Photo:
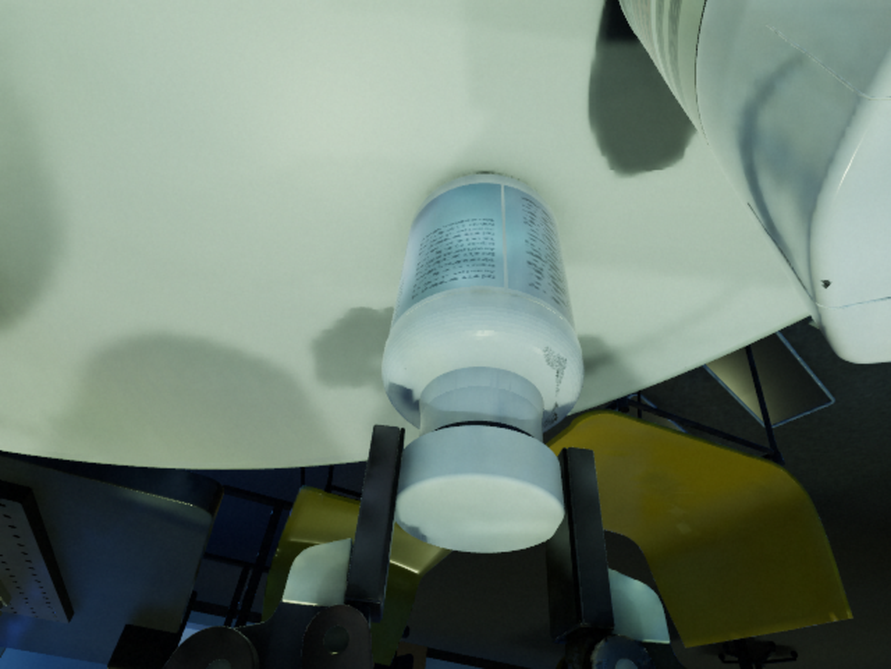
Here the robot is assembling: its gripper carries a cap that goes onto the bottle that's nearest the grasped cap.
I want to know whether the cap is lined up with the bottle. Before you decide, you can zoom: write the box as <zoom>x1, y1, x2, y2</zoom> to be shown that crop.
<zoom>290, 340, 570, 620</zoom>
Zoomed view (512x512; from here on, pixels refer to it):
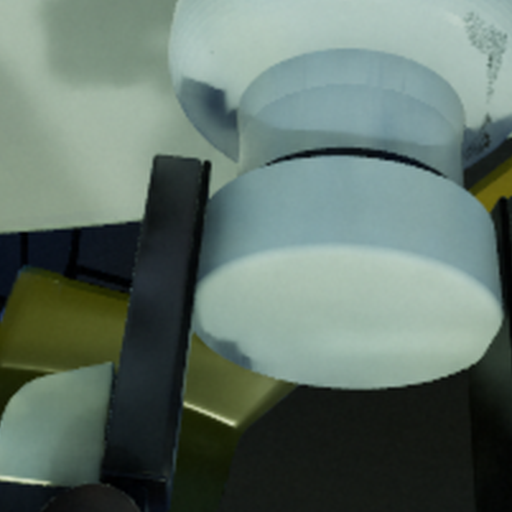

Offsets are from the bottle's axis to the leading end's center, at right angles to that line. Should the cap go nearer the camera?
Yes

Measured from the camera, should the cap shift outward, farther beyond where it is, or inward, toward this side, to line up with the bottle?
Inward

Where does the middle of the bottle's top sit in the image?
(349, 213)

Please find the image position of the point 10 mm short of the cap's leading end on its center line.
(343, 311)

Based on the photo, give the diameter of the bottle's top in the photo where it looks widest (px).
231 px

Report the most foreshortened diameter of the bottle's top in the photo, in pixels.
121 px

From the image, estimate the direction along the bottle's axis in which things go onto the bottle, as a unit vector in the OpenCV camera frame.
[0.06, -0.71, 0.70]

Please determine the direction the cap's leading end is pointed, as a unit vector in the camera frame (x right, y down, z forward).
[0.06, -0.71, 0.70]

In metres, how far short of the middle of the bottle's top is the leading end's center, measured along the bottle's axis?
0.0027 m

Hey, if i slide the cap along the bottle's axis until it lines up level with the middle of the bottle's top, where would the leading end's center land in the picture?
(345, 222)

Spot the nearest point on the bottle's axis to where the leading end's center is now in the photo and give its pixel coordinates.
(348, 232)

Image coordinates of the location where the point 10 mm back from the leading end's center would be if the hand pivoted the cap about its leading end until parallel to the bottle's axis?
(344, 311)
